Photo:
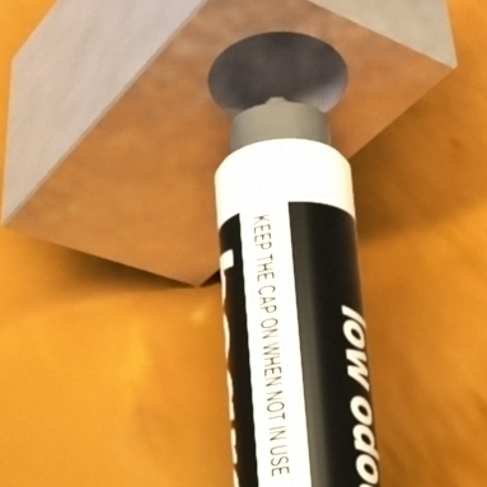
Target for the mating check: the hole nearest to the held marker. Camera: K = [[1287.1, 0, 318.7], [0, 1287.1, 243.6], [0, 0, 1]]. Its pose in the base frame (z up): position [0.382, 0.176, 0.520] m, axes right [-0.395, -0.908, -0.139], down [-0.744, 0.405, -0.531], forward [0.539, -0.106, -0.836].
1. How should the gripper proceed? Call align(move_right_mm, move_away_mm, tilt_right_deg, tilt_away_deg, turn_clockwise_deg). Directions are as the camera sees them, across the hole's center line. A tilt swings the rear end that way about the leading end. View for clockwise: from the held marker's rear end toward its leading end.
align(0.4, -3.1, 0, -11, 0)
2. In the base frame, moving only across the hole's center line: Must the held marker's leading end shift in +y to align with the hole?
No
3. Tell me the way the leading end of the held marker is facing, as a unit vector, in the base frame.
[0.92, -0.34, 0.18]
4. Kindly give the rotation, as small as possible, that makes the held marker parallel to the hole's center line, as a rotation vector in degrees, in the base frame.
[3, 10, 1]
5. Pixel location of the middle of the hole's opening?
(278, 81)
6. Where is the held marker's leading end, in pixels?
(276, 98)
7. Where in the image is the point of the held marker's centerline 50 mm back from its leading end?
(306, 460)
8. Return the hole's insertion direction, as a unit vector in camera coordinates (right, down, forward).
[-0.08, -0.84, 0.54]
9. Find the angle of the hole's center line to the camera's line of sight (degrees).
50°
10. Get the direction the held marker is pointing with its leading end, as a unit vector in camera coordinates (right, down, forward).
[-0.08, -0.92, 0.38]
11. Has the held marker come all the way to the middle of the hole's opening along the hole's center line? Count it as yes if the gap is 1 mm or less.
Yes
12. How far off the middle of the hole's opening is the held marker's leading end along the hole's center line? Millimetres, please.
0.4 mm
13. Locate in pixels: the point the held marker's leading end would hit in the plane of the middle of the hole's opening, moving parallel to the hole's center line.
(276, 96)
